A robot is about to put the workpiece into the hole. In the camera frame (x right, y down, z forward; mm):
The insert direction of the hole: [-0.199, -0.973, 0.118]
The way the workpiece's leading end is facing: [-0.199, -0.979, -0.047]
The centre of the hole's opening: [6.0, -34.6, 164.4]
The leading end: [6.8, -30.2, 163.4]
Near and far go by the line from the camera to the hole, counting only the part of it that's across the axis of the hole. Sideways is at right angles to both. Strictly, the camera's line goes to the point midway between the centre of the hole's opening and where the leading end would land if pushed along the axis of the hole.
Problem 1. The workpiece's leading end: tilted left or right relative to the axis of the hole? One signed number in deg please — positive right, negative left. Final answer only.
1

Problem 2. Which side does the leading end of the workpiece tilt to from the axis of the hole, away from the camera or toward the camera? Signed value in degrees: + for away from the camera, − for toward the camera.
-9

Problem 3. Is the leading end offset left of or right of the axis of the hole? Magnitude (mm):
0 mm

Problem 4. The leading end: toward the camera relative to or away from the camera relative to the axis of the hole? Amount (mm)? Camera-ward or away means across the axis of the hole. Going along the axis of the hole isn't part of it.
0 mm
